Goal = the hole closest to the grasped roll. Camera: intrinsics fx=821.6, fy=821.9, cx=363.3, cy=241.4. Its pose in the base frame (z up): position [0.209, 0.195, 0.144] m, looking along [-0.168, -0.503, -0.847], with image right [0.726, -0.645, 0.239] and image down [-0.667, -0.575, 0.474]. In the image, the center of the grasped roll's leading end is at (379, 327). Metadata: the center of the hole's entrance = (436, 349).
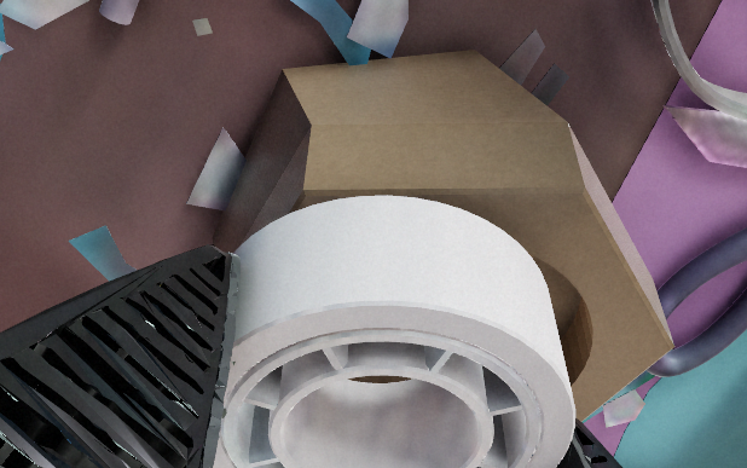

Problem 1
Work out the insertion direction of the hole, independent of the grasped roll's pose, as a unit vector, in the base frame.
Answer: [0.35, 0.00, -0.94]
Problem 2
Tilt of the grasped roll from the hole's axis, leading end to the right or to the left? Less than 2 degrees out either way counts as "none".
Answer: none
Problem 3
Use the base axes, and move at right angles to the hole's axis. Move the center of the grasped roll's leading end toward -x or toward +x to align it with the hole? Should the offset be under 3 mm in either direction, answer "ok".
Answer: -x
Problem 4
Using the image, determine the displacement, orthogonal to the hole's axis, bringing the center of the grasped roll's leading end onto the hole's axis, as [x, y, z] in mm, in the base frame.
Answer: [-7.3, -26.1, -2.7]
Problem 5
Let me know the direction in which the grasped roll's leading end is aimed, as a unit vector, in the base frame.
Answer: [0.32, 0.00, -0.95]
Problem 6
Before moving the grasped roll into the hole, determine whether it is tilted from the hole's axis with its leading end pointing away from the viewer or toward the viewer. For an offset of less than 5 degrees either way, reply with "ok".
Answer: ok
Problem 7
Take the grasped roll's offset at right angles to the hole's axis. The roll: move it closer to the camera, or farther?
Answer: Farther
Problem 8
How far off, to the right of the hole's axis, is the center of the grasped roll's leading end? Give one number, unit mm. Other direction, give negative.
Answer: -10
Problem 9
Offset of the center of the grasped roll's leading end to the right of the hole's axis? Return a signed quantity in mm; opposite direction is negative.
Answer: -10
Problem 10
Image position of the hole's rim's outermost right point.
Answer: (591, 347)
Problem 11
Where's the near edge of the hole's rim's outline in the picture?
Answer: (438, 236)
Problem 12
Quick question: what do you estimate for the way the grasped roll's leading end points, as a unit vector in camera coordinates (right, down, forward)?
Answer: [0.01, -0.66, 0.75]
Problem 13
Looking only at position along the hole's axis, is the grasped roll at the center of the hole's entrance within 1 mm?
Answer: No
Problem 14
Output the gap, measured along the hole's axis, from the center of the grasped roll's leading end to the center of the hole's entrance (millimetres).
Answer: 17
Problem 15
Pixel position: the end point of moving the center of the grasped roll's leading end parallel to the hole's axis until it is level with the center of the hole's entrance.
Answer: (380, 251)
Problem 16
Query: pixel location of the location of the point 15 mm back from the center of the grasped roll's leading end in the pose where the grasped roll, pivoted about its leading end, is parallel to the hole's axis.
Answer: (378, 407)
